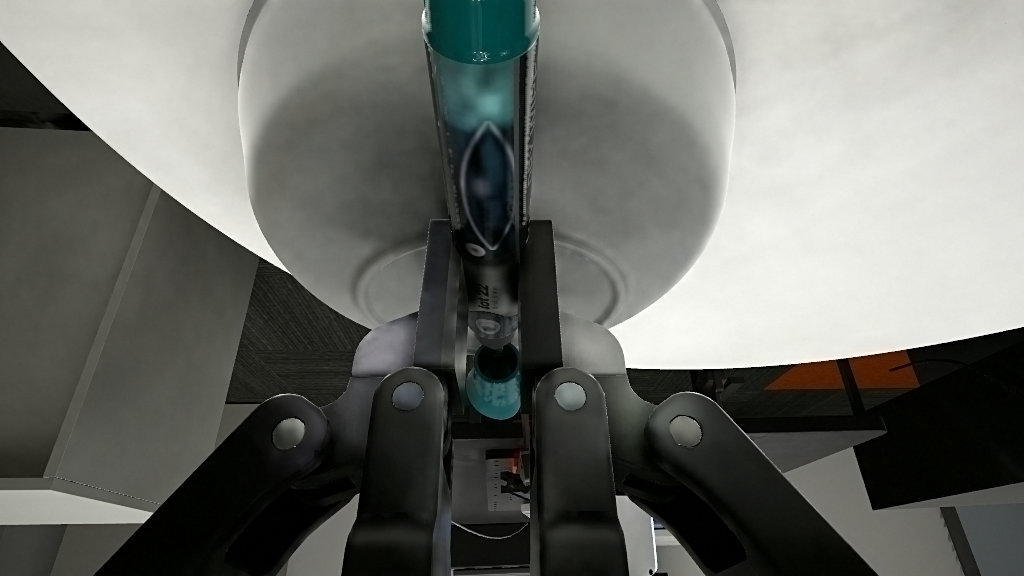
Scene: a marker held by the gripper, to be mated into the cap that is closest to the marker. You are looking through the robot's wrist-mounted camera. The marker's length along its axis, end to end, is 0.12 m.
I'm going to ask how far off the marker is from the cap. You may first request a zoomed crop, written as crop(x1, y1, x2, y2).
crop(440, 280, 590, 430)
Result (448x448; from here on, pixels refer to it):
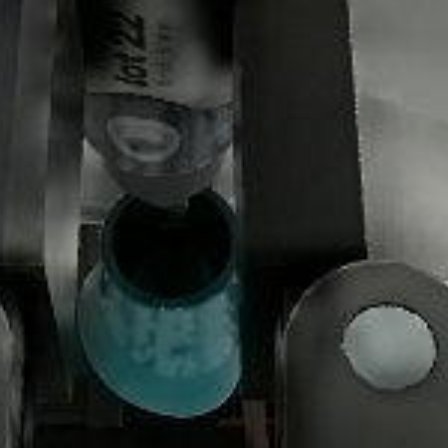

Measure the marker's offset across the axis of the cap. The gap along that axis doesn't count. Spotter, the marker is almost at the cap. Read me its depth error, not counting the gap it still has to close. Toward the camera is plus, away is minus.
+2 mm

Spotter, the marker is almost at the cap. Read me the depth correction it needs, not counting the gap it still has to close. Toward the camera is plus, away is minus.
-2 mm

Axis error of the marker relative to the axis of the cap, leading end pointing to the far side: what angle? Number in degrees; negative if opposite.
0.4

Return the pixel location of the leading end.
(173, 198)

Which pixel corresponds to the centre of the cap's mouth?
(171, 241)

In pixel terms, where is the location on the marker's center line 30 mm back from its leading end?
(169, 65)

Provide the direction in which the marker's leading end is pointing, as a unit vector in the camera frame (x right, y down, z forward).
[-0.01, 0.48, 0.88]

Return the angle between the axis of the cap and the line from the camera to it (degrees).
21.6°

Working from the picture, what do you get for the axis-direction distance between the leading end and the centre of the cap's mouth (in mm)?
17 mm

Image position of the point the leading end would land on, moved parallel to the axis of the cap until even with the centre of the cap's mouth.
(174, 257)

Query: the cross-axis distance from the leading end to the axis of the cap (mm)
2 mm
